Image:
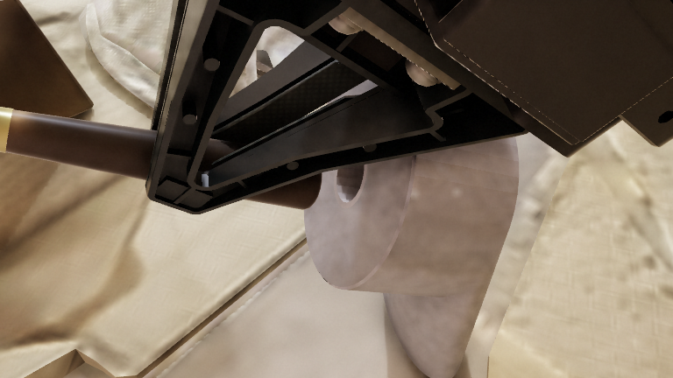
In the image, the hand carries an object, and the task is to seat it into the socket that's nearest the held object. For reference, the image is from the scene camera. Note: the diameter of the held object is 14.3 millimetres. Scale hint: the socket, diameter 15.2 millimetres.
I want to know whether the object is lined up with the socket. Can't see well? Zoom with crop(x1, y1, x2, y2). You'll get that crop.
crop(250, 110, 410, 270)
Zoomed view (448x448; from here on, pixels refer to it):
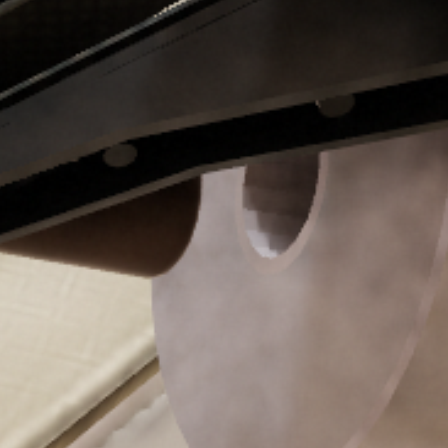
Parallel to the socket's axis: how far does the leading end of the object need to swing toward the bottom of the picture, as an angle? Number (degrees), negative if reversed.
-1
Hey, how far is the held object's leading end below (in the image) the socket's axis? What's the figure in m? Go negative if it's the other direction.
0.0042
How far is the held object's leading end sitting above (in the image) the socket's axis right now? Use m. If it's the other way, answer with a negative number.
-0.0042
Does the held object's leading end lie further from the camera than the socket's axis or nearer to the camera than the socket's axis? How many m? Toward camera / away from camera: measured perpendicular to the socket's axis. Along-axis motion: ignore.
0.0033 m further
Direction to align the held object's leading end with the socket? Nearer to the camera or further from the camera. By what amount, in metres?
0.0033 m nearer
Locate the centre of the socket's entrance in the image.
[279, 176]
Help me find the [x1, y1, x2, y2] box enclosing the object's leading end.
[144, 131, 208, 279]
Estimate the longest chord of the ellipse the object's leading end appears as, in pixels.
150
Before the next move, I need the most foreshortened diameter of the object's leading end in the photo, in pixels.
60
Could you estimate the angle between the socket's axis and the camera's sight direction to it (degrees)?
63
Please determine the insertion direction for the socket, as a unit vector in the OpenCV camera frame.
[0.89, 0.14, 0.43]
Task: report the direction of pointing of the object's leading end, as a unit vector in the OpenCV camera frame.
[0.89, 0.15, 0.43]
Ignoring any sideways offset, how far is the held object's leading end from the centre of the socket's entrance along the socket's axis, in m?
0.0085 m
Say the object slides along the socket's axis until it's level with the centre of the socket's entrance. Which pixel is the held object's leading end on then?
[256, 218]
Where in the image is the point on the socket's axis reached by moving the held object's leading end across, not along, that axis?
[197, 162]
